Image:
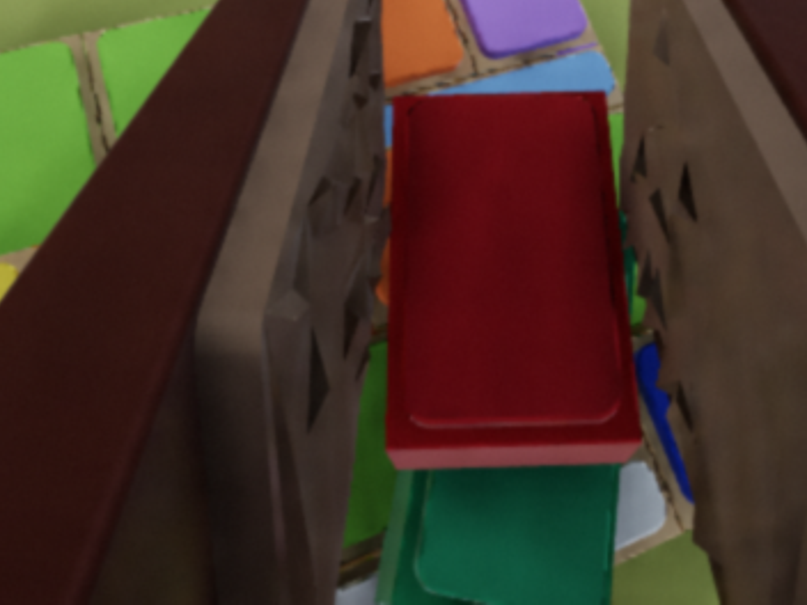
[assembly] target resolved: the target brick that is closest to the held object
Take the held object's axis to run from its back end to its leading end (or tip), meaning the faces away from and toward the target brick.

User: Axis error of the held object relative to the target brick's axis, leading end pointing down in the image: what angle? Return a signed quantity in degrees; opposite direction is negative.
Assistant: 1
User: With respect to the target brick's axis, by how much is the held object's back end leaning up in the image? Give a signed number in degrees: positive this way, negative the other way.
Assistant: 1
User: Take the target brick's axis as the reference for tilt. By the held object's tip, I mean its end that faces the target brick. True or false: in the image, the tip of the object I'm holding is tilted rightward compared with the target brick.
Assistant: True
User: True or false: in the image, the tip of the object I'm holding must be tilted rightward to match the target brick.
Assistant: False
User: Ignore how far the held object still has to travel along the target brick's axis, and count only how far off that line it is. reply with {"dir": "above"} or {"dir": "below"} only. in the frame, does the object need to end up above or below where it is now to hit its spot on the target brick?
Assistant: {"dir": "below"}
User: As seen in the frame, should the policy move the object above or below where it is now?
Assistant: Below
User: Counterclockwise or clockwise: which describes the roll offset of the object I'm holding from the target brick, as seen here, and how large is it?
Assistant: Counterclockwise, 11°.
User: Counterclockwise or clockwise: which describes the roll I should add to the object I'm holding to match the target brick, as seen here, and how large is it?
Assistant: Clockwise, 11°.
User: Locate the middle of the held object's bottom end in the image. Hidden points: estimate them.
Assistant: x=503, y=290
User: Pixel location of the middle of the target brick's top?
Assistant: x=536, y=381
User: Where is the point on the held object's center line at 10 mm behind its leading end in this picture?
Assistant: x=506, y=250
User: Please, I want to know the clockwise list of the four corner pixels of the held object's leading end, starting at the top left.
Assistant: x=401, y=145, x=594, y=140, x=624, y=463, x=396, y=469
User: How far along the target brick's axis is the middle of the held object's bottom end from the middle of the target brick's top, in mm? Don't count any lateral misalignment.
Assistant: 4.5 mm
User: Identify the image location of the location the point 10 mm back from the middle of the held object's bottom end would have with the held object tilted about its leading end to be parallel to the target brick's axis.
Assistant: x=539, y=255
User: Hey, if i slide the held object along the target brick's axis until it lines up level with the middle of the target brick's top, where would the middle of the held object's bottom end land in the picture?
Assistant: x=490, y=304
